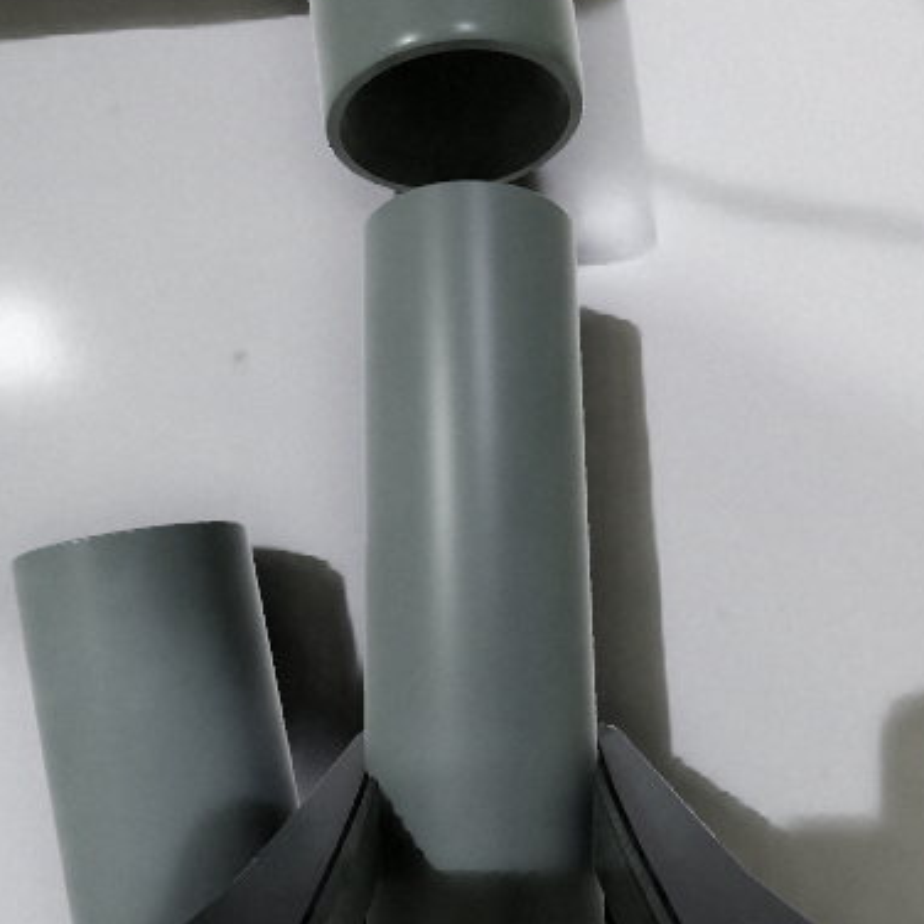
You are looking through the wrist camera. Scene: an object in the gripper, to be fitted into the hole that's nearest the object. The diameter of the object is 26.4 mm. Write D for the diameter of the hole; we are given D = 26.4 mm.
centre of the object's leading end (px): (468, 240)
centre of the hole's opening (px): (455, 127)
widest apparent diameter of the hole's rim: 226 px
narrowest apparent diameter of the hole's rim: 132 px
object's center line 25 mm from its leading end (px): (473, 435)
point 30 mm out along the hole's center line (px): (483, 365)
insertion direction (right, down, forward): [-0.12, -0.99, 0.06]
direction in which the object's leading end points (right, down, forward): [-0.03, -0.99, 0.13]

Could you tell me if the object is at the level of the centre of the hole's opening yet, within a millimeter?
no
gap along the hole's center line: 1.36 cm
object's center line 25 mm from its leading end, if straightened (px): (492, 437)
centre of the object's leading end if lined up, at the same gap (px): (468, 234)

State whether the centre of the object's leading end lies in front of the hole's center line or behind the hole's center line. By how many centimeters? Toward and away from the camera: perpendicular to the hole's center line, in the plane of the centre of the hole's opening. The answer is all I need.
behind, 0.16 cm

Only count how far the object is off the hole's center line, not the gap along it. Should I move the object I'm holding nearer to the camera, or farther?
I should move it nearer.

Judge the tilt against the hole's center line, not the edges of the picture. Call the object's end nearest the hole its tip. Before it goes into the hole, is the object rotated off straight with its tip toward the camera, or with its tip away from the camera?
It's rotated with its tip away from the camera.

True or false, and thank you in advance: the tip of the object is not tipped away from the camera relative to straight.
False

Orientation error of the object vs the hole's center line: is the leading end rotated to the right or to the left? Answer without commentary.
right

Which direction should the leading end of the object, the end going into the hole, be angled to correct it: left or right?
left
